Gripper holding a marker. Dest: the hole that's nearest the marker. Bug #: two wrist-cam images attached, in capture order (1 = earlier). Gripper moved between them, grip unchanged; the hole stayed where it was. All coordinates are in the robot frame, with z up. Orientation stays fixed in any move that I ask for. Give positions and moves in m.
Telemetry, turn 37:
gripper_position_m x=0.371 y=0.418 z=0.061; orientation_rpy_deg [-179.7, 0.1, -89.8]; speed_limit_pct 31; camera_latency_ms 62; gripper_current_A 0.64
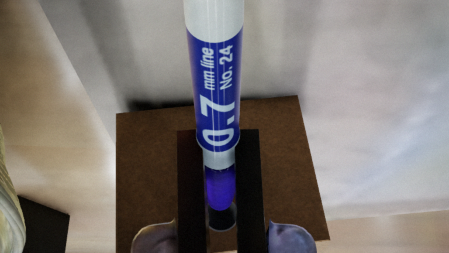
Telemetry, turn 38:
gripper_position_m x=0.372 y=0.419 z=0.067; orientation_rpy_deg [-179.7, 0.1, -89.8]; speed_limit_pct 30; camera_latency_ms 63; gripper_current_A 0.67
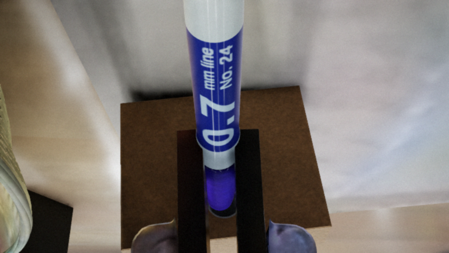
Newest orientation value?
[-179.7, 0.1, -89.8]
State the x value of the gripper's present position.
0.372 m
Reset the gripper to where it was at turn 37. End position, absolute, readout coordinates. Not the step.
x=0.371 y=0.418 z=0.061
